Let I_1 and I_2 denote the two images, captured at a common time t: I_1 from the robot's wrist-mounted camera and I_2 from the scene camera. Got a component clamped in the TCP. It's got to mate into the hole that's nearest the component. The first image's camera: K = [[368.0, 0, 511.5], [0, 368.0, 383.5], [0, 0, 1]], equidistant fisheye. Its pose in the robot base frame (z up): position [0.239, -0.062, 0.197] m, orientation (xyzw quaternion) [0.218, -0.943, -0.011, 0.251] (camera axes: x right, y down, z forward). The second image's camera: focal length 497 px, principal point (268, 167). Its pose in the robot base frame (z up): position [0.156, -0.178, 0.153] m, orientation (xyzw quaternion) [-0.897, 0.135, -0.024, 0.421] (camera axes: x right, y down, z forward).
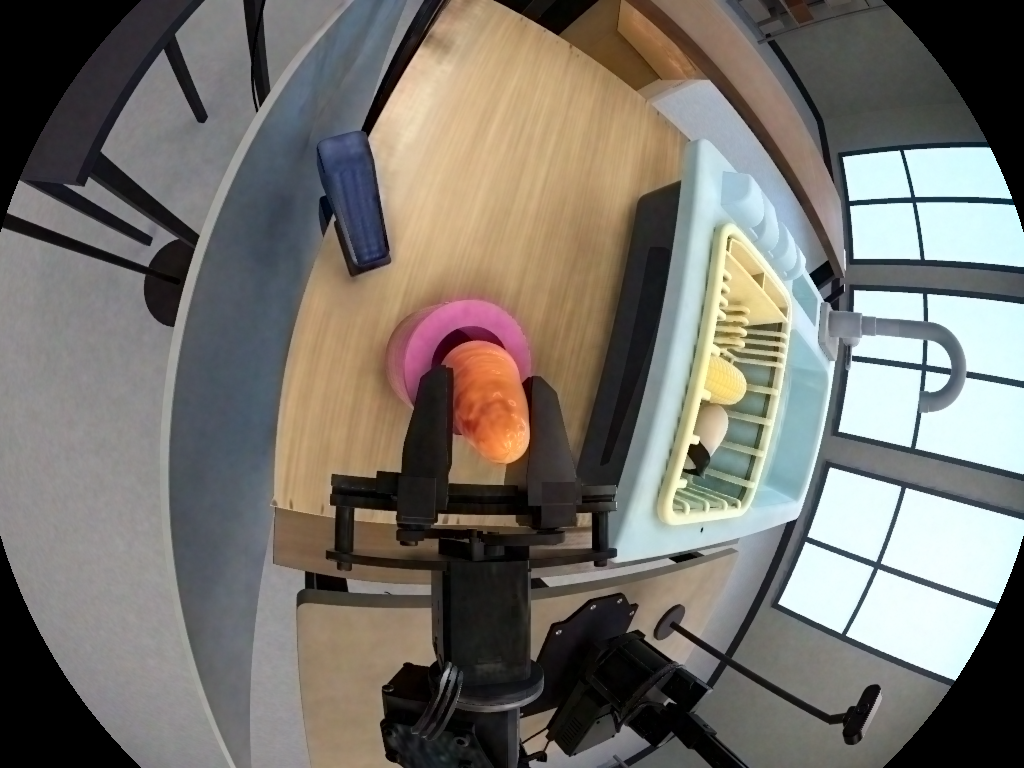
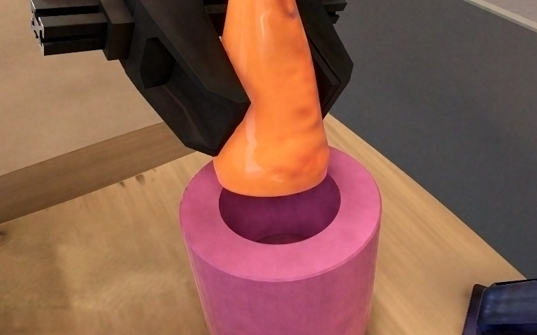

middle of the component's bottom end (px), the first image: (475, 376)
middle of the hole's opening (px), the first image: (471, 368)
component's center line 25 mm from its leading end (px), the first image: (486, 401)
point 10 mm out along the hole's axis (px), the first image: (480, 370)
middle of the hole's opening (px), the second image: (279, 197)
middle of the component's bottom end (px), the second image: (272, 177)
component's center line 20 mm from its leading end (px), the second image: (268, 110)
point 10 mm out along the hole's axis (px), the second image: (277, 172)
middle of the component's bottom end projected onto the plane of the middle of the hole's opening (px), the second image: (273, 192)
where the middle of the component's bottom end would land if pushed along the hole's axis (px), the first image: (470, 375)
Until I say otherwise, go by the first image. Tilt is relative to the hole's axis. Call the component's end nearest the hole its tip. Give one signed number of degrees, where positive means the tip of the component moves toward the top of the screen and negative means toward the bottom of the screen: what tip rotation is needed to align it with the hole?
-17
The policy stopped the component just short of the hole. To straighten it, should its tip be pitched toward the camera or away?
Its tip should be pitched toward the camera.
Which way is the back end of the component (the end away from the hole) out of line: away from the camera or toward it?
Toward it
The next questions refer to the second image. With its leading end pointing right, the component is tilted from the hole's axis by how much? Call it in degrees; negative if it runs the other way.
-1
